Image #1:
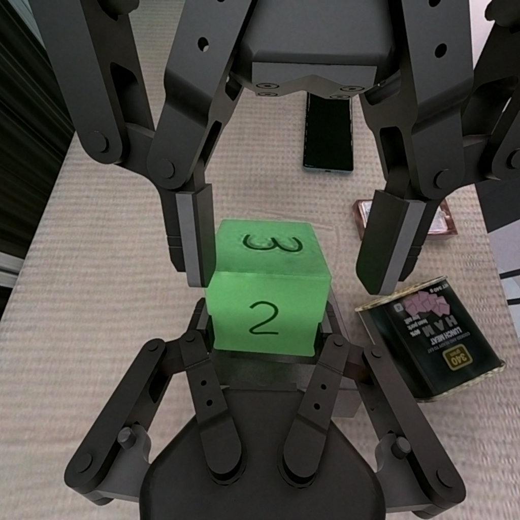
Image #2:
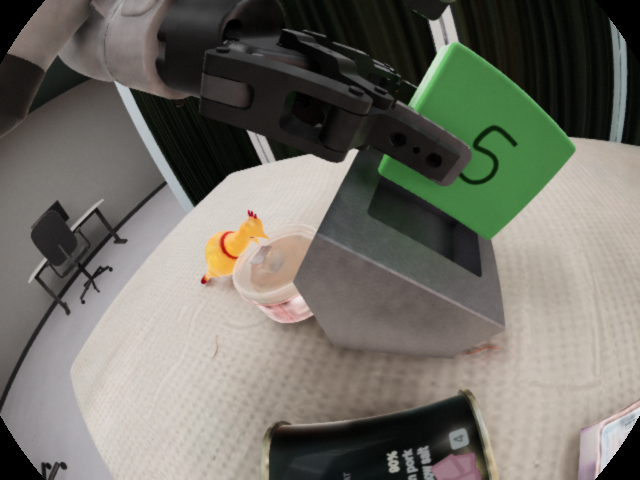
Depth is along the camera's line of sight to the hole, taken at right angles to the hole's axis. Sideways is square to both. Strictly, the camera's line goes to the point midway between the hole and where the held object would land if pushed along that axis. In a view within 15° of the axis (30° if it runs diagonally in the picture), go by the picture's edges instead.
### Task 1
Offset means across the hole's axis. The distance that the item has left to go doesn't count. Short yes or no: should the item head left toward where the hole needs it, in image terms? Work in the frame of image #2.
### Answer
No

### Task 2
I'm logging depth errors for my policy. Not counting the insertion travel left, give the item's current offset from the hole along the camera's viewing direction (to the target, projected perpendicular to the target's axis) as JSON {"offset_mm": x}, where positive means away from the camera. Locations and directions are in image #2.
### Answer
{"offset_mm": 5}
